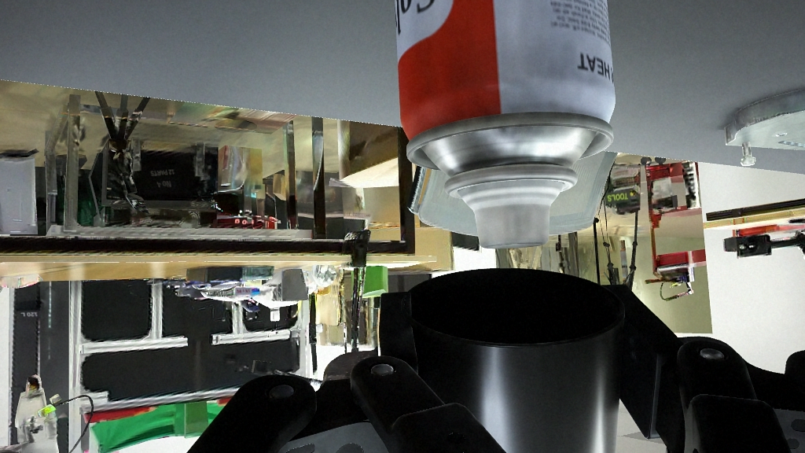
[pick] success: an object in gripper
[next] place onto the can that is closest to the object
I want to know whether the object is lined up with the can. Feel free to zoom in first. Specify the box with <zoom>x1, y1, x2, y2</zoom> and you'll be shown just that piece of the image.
<zoom>350, 133, 670, 453</zoom>
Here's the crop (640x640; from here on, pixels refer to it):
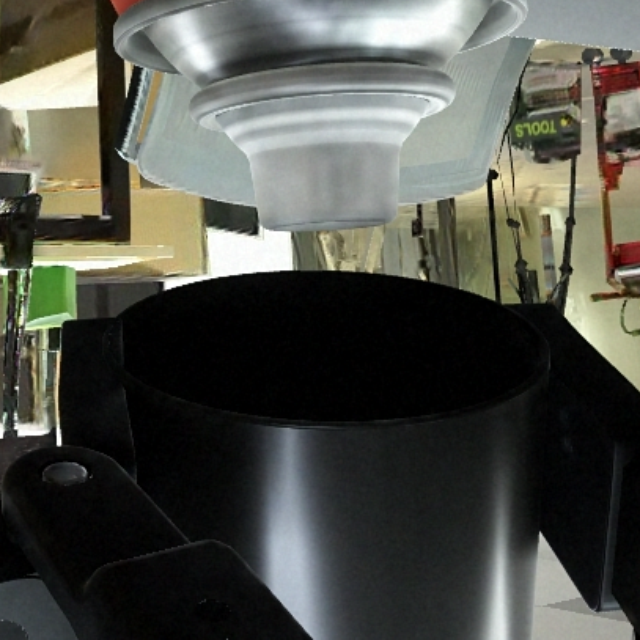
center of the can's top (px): (329, 226)
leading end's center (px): (319, 334)
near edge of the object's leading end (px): (317, 424)
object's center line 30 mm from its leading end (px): (318, 559)
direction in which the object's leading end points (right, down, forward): [-0.03, -0.97, -0.23]
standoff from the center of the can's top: 13 mm
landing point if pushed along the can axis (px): (312, 227)
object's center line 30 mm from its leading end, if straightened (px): (336, 589)

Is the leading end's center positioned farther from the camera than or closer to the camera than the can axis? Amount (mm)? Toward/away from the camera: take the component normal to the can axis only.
Can't tell exactly from this view: probably between 8 mm closer and 3 mm farther. I'd look again from closer, or from another side.

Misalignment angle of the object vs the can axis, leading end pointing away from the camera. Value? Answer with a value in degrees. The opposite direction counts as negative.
-19.7

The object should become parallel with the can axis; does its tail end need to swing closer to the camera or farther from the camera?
closer

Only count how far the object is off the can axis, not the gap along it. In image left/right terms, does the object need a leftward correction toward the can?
No

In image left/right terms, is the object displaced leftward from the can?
Yes
